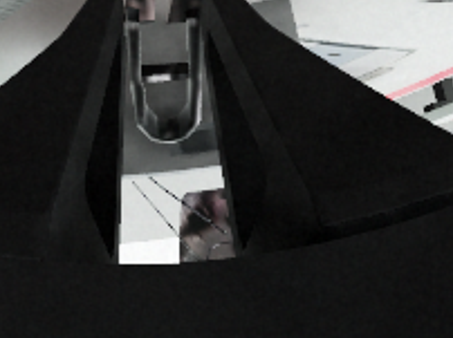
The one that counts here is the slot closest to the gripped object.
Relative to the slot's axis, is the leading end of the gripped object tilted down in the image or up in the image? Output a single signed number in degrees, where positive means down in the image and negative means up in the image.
21

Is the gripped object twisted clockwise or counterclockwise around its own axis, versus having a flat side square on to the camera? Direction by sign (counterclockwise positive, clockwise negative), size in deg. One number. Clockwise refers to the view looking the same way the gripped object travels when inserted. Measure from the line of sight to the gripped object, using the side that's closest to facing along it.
3

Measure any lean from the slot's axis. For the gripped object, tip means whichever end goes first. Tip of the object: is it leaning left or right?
Left.
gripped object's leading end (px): (168, 133)
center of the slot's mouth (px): (199, 138)
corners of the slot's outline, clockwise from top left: (167, 128), (229, 119), (233, 147), (170, 156)
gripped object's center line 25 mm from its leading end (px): (168, 96)
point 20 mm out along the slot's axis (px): (186, 132)
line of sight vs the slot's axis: 13°
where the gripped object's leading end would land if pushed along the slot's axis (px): (171, 134)
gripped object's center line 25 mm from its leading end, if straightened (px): (145, 124)
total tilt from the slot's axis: 26°
